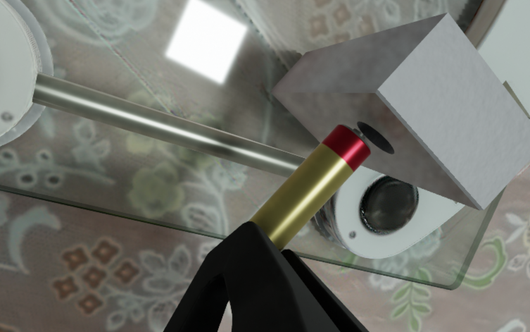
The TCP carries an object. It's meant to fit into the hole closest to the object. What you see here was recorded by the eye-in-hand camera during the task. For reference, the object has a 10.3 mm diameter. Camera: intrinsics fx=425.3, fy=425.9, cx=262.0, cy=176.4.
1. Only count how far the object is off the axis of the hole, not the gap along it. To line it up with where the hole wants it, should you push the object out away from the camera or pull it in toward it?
Push out

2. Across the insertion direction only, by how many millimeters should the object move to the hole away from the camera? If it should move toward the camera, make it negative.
+5 mm

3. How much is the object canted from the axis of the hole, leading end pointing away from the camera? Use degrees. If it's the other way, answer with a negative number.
-1

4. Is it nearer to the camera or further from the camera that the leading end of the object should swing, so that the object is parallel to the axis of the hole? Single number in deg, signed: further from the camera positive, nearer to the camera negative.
1

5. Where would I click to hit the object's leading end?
[359, 133]

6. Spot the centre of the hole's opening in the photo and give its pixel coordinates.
[375, 137]

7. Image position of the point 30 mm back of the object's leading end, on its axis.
[271, 228]

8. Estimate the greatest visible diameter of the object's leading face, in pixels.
41 px

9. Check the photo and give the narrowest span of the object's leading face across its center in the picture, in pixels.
9 px

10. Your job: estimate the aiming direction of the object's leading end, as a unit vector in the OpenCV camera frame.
[0.68, -0.73, -0.01]

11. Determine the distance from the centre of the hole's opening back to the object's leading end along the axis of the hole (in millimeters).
3 mm

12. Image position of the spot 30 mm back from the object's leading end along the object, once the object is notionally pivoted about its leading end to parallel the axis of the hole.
[272, 228]
